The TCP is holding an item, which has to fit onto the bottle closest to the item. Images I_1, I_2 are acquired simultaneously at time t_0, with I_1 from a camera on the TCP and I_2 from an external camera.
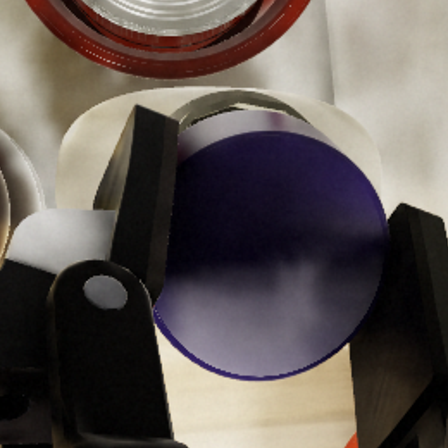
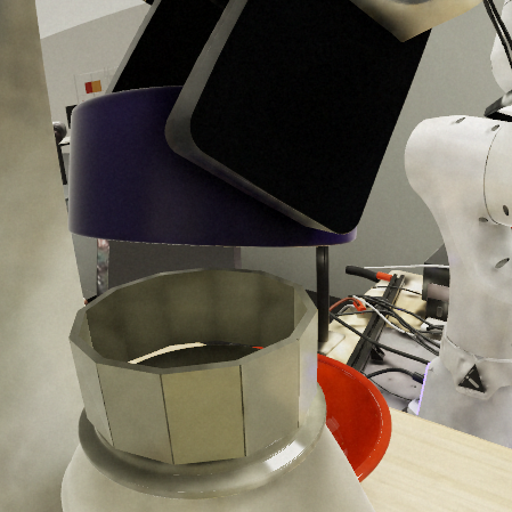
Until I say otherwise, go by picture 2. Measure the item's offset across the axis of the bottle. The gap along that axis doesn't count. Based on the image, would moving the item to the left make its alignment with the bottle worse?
No
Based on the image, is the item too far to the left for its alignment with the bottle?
No
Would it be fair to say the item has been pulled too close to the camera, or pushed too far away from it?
pushed
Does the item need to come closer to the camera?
Yes.
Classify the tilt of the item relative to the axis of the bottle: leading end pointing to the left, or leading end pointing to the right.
left
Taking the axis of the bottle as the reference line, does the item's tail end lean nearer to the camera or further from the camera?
further
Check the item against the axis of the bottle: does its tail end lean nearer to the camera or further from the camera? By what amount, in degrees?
10.5° further
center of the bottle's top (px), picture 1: x=246, y=194
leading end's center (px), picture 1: x=248, y=228
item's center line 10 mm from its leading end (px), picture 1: x=258, y=245
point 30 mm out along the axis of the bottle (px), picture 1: x=268, y=203
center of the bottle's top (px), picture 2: x=191, y=309
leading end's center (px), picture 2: x=214, y=230
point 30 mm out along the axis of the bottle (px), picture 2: x=167, y=100
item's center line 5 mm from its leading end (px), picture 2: x=215, y=196
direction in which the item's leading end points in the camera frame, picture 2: [-0.01, 0.95, 0.30]
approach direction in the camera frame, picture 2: [0.11, 0.88, 0.46]
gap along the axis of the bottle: 10.6 mm
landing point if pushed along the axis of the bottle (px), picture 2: x=220, y=298
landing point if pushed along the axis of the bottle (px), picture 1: x=241, y=223
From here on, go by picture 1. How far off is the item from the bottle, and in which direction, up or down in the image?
5.3 mm down
